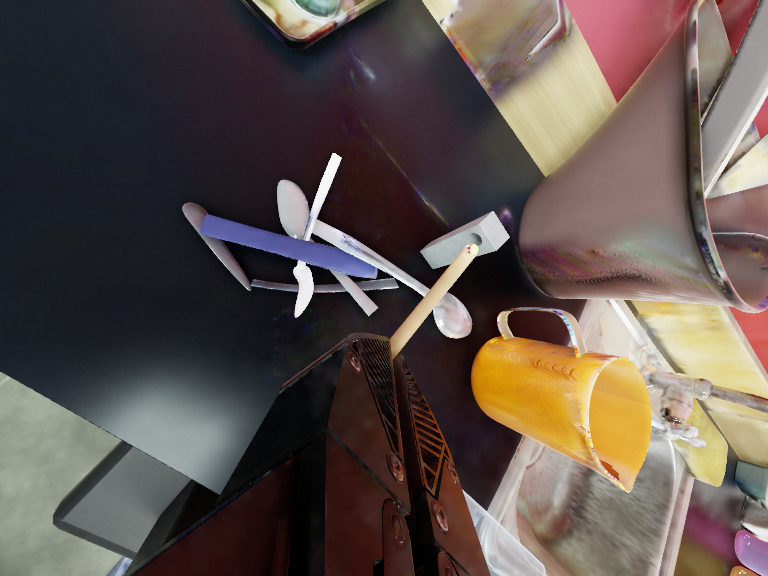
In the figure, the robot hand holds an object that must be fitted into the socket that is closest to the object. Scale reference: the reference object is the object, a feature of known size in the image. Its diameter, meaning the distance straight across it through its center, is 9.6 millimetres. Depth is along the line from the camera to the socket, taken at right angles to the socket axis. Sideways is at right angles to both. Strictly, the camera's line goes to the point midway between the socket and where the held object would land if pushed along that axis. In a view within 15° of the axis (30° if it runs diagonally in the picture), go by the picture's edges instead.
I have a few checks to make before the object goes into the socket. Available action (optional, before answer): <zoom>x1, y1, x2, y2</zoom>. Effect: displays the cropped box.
<zoom>410, 200, 510, 300</zoom>
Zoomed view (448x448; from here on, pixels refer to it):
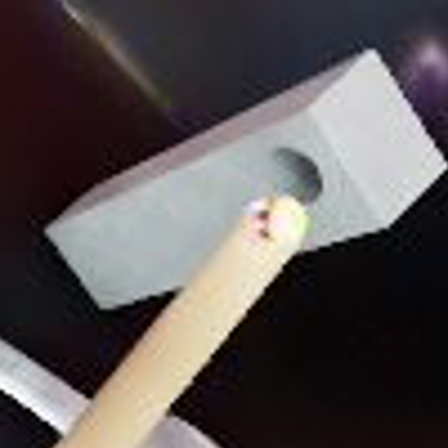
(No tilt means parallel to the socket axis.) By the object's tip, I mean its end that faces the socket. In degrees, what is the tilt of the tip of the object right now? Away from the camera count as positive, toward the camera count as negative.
+11°
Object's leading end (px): [287, 209]
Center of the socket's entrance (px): [291, 176]
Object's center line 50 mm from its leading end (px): [130, 405]
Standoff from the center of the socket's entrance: 5.8 mm
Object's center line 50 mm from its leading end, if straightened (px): [78, 408]
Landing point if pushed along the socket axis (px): [308, 188]
